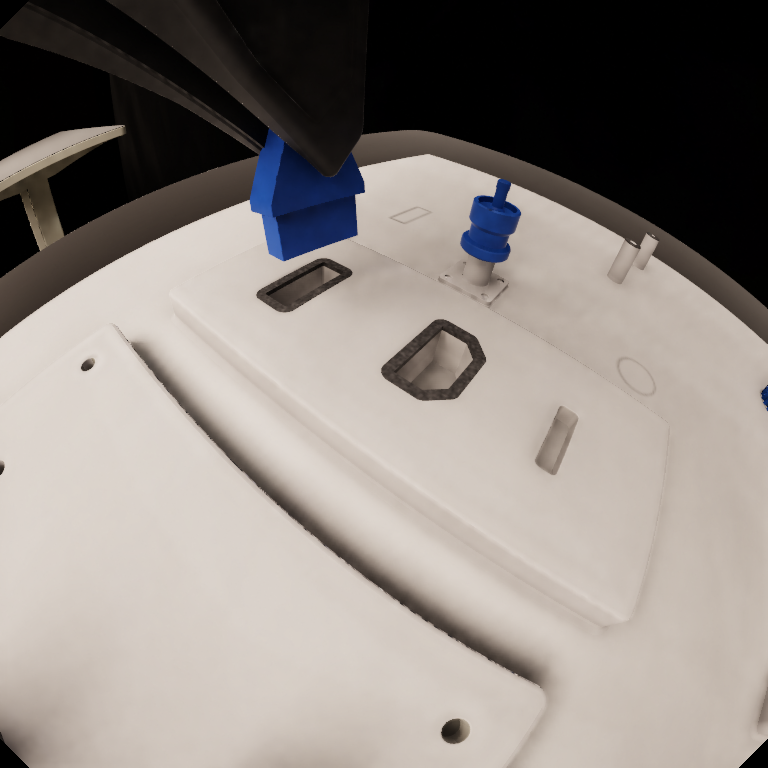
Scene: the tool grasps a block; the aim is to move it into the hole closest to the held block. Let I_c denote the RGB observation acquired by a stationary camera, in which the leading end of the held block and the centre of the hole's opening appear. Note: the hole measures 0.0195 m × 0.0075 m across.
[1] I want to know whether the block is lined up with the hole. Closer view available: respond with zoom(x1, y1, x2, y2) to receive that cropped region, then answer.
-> zoom(190, 130, 420, 360)
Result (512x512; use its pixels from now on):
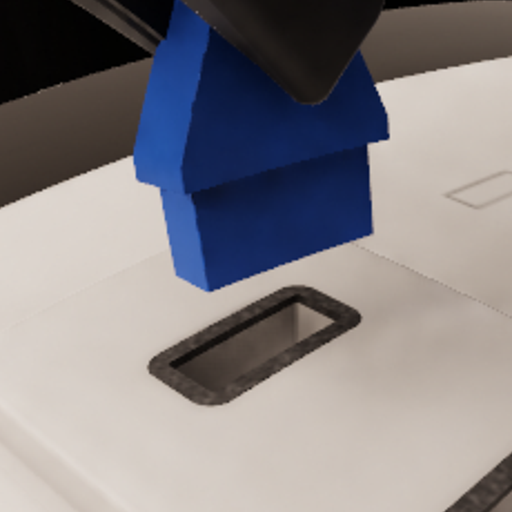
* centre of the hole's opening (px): (258, 338)
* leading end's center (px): (276, 252)
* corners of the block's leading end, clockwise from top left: (175, 275), (333, 220), (374, 233), (208, 293)
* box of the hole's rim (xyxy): [165, 293, 344, 393]
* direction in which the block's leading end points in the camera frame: [0.03, 0.73, 0.68]
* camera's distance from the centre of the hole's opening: 8.7 cm
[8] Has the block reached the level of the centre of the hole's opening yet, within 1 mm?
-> no
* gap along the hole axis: 12.5 mm
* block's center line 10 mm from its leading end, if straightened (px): (277, 154)
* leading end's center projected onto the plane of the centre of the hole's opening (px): (276, 359)
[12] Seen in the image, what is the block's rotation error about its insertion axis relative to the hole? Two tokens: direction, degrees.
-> clockwise 11
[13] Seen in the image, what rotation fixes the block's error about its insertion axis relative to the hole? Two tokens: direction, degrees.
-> anticlockwise 11
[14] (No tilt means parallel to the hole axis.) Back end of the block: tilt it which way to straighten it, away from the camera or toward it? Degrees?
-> Toward the camera, 8°
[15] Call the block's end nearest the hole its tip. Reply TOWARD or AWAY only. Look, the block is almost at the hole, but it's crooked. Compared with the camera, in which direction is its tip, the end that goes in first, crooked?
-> TOWARD
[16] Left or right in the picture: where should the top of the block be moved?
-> Right
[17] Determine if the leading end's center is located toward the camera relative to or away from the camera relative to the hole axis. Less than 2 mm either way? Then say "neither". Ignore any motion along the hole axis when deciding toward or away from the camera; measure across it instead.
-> toward
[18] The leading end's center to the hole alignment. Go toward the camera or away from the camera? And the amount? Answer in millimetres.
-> 3.9 mm away
